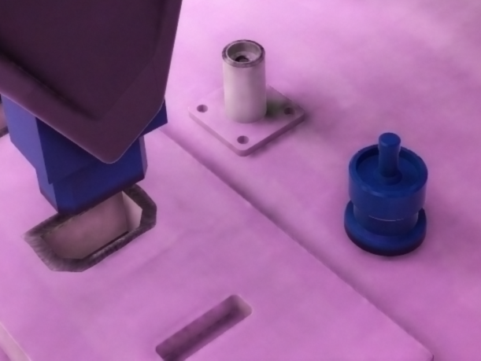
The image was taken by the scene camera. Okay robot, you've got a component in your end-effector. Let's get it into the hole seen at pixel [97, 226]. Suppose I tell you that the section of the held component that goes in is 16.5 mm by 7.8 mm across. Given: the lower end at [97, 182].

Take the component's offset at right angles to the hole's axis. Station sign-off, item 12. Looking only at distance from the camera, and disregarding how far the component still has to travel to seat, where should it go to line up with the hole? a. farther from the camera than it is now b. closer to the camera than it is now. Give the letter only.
a
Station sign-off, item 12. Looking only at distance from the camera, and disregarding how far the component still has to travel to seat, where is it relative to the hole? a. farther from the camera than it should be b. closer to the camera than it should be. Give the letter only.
b
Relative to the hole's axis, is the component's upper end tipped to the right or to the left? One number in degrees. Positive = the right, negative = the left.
-1
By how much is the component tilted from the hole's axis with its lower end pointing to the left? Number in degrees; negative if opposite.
-1
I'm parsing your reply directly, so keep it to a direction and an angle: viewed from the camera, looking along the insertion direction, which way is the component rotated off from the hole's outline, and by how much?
clockwise 4°
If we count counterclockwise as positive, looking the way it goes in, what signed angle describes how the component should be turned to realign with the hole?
4°
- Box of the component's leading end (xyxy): [42, 146, 147, 215]
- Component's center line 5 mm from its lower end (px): [93, 159]
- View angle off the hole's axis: 43°
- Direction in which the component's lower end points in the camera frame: [0.15, 0.82, 0.56]
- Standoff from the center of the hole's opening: 23.4 mm
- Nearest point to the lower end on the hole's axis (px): [82, 129]
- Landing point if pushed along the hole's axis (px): [112, 280]
